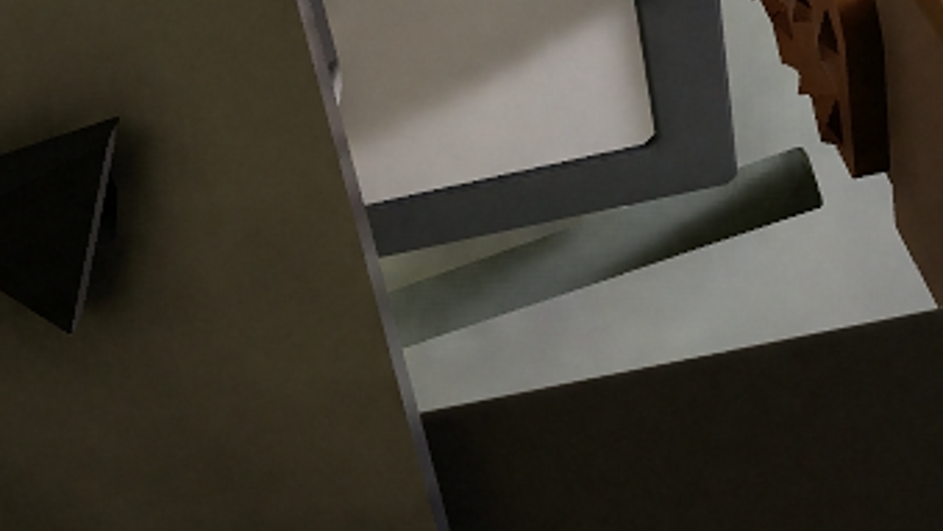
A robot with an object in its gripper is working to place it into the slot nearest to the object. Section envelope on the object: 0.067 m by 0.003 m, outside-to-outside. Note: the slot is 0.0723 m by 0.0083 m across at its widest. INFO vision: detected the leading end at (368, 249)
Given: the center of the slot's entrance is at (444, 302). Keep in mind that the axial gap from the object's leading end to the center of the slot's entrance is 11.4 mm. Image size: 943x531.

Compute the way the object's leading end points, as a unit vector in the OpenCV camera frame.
[0.28, 0.68, 0.68]
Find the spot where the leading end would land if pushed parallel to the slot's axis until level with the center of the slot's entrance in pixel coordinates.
(424, 325)
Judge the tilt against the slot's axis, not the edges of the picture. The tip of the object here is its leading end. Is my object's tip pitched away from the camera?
Yes.
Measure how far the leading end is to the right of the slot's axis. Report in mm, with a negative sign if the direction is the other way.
-2.9
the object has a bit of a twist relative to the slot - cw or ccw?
ccw
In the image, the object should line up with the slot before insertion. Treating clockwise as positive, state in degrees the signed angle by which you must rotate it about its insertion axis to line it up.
+3°
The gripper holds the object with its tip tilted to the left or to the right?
The tip is tilted to the left.
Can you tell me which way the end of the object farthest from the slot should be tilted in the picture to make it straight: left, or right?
Left
